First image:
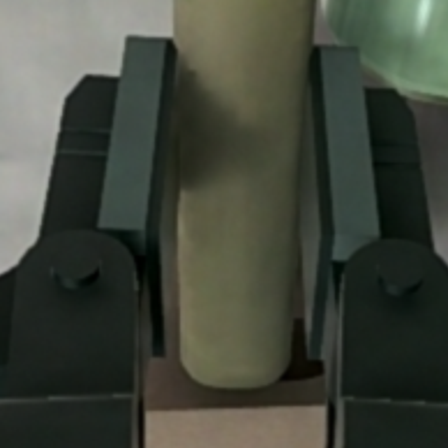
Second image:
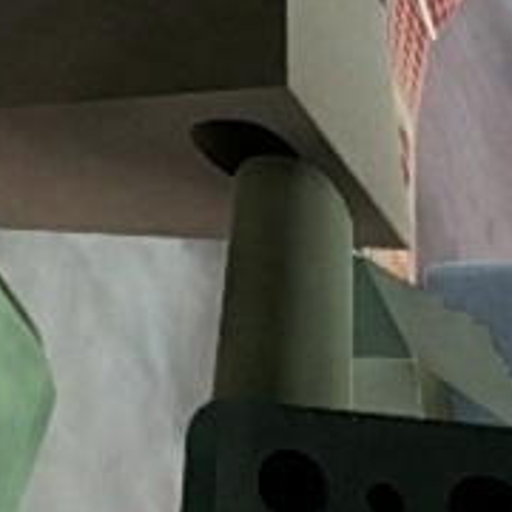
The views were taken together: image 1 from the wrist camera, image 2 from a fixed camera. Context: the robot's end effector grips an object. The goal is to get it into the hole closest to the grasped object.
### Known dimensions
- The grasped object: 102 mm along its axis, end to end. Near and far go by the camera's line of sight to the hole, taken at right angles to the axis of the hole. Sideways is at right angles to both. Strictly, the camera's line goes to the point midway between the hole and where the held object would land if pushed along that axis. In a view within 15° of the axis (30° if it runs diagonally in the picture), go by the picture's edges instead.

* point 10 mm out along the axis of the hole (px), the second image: (245, 213)
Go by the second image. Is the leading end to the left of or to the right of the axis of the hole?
right
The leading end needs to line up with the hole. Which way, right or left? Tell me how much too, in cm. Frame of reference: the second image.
0.63 cm left
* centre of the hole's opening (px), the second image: (246, 152)
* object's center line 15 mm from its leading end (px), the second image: (288, 279)
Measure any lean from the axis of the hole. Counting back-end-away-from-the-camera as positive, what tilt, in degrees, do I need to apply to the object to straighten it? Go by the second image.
6.2 degrees
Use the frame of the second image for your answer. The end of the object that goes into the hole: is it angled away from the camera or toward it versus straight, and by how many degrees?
Away from the camera, 6.2°
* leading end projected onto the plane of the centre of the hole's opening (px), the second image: (292, 180)
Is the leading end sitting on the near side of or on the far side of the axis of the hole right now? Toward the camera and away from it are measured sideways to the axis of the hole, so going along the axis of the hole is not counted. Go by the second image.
far side
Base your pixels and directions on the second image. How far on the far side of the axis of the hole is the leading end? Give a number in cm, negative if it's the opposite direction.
0.64
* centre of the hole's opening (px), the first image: (286, 349)
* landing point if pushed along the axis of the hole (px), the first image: (236, 365)
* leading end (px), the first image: (235, 360)
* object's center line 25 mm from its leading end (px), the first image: (238, 247)
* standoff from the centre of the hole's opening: 0.14 cm
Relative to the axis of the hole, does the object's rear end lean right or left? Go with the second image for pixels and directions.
left
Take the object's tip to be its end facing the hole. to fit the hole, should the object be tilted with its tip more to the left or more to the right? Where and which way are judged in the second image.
left
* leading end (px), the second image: (292, 189)
